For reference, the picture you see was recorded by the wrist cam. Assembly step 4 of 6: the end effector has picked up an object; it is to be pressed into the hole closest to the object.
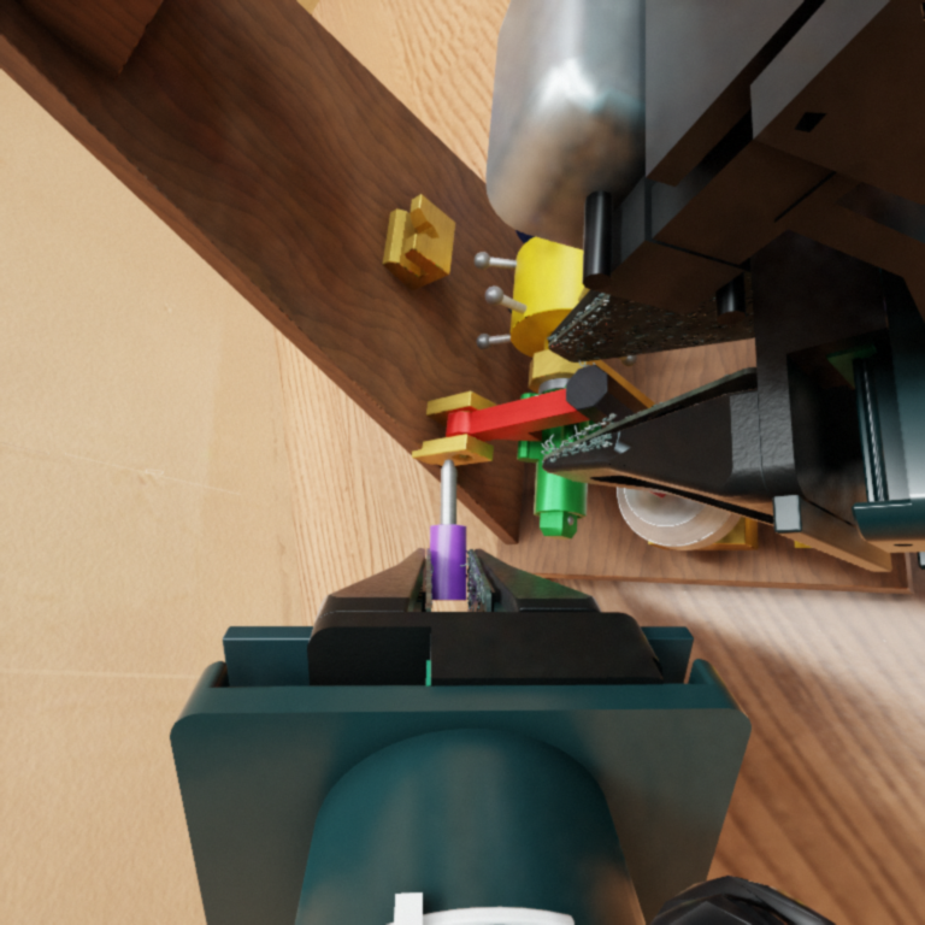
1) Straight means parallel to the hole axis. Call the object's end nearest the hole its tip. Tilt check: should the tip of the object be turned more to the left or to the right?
right
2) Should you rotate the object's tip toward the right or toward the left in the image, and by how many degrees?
Toward the right, 5°
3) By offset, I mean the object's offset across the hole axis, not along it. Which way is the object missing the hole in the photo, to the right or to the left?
It's missing it to the left.
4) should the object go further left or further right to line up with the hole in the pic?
further right
